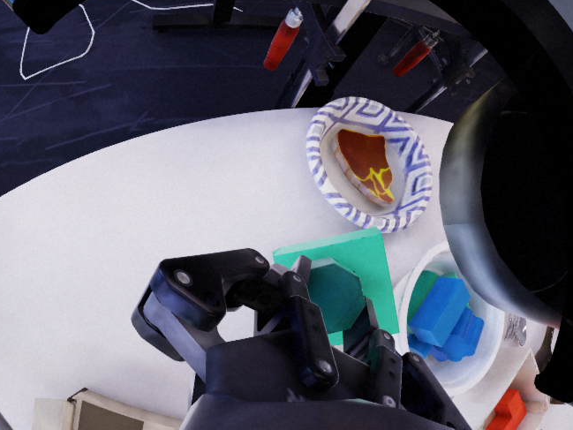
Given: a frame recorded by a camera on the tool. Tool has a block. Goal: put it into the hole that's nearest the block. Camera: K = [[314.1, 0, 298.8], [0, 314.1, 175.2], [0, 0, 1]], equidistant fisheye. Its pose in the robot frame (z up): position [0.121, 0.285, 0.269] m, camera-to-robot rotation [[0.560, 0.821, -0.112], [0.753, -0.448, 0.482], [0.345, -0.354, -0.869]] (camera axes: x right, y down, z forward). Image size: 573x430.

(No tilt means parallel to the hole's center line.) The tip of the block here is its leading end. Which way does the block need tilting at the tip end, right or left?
Right
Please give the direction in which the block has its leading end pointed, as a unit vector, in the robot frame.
[0.04, 0.42, -0.91]
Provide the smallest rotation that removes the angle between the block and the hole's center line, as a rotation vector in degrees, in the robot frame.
[10, 2, 1]
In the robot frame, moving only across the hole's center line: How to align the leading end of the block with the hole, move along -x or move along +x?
+x
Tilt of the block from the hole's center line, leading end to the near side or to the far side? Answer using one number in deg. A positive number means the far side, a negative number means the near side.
+8
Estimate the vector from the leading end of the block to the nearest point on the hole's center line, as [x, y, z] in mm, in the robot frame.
[3.7, 0.0, 0.0]
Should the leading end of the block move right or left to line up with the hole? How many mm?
Right, 3 mm
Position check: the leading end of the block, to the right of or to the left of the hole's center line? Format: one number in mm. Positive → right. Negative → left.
-3
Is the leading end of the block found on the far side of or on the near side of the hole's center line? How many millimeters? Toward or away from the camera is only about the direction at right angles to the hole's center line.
Near side, 3 mm
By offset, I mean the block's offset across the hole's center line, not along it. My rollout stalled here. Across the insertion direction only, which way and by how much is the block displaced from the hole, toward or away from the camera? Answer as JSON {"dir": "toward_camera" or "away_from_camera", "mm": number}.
{"dir": "toward_camera", "mm": 3}
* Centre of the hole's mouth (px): (327, 288)
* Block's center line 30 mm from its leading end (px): (327, 297)
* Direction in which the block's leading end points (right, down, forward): [0.02, 0.16, 0.99]
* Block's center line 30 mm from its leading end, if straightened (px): (320, 303)
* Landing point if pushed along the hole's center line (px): (324, 284)
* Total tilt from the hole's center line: 10 deg
